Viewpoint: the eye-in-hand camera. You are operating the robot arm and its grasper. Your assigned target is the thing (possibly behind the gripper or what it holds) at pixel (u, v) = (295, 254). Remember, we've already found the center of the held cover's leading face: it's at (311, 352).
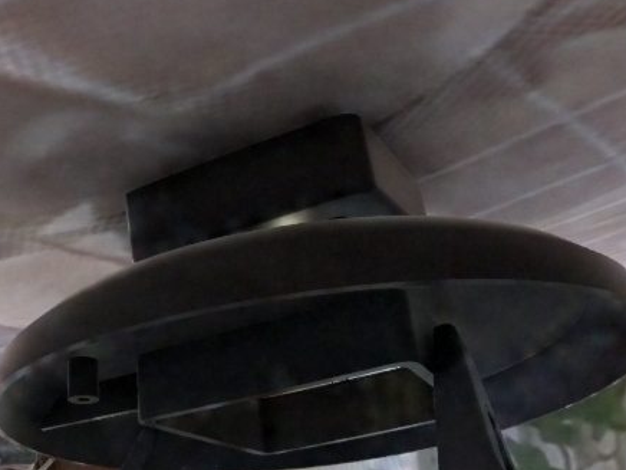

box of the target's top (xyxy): [122, 184, 438, 300]
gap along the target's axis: 0.017 m
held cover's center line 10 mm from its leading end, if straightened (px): (320, 401)
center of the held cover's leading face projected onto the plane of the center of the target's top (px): (295, 272)
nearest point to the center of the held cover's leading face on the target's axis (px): (311, 342)
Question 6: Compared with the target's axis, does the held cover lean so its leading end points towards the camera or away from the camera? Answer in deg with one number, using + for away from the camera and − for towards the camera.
+9
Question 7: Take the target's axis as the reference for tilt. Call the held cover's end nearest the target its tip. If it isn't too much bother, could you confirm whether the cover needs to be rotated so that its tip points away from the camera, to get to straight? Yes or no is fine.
No
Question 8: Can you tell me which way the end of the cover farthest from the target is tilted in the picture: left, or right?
Left
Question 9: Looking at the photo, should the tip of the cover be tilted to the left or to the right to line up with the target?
To the left.
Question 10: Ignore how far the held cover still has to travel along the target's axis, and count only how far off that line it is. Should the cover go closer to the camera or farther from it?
Closer
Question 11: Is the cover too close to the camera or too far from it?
Too far
